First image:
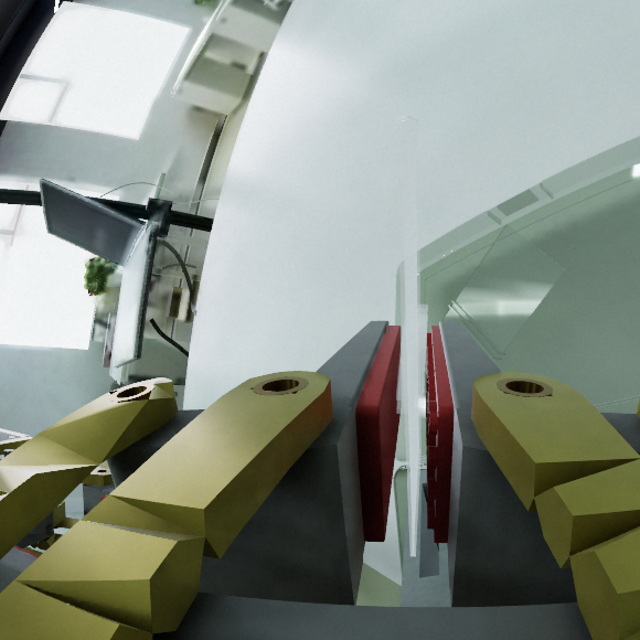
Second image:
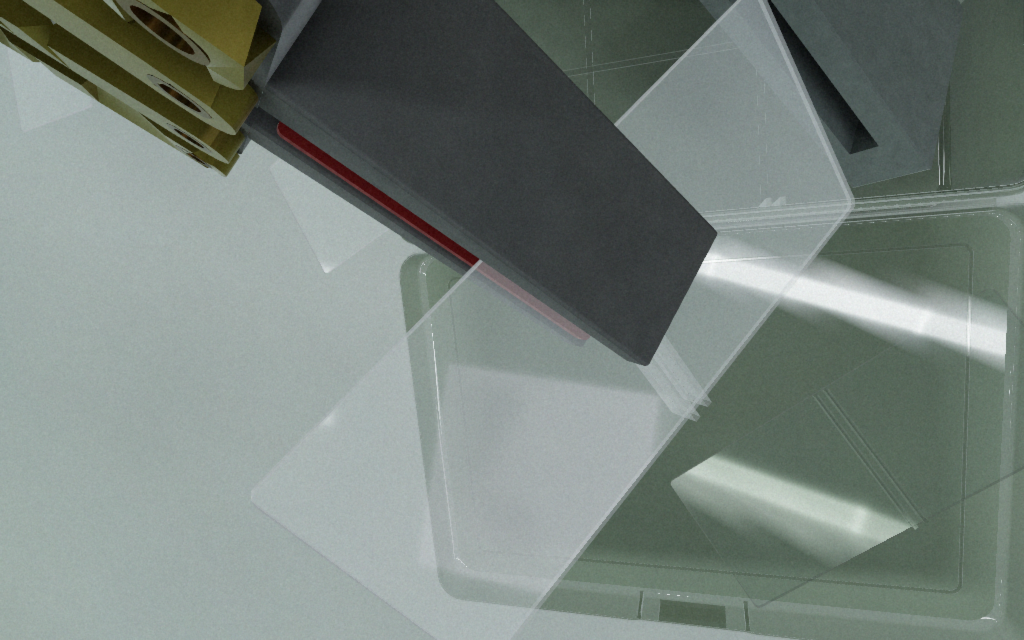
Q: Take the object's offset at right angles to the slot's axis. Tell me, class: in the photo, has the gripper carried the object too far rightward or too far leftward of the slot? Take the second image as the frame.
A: It has carried it too far rightward.
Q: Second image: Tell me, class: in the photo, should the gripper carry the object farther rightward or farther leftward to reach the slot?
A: It should carry it farther leftward.
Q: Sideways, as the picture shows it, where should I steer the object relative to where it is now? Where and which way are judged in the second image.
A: Further left
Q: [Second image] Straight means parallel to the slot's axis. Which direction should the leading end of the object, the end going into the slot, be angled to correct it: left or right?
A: left
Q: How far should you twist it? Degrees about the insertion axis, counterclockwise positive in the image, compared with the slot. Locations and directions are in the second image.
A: +3
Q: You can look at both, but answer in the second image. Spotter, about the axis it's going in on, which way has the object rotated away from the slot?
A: Clockwise
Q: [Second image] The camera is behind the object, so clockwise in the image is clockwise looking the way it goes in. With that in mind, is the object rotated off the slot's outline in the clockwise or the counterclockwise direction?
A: It's rotated off in the clockwise direction.
